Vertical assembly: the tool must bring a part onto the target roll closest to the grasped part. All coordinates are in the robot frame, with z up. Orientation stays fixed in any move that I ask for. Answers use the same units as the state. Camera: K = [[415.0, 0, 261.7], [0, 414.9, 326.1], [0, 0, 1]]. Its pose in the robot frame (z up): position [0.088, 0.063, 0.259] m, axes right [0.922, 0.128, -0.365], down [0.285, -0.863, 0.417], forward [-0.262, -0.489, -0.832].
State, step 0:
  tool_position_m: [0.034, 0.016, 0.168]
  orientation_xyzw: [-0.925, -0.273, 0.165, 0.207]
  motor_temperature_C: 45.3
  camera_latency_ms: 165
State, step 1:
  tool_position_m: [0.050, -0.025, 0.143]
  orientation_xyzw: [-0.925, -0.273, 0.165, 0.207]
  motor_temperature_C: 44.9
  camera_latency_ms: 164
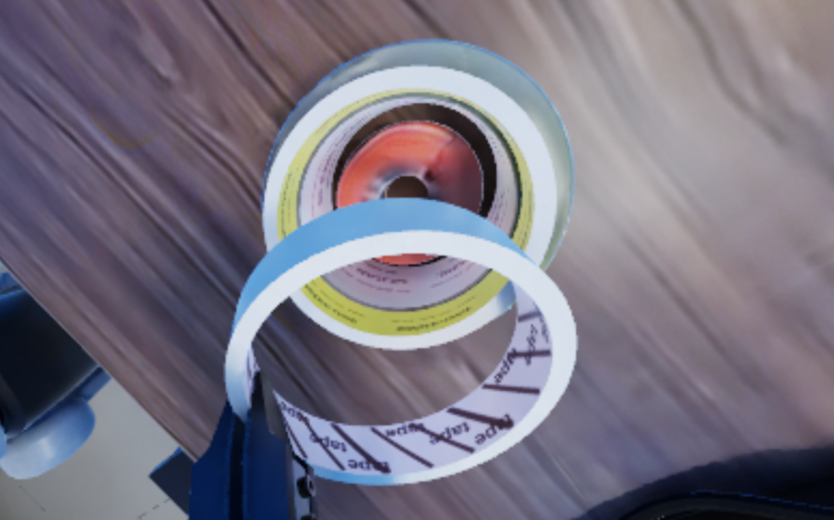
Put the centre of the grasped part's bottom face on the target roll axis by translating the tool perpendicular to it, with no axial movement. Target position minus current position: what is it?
[-0.007, 0.032, 0.000]
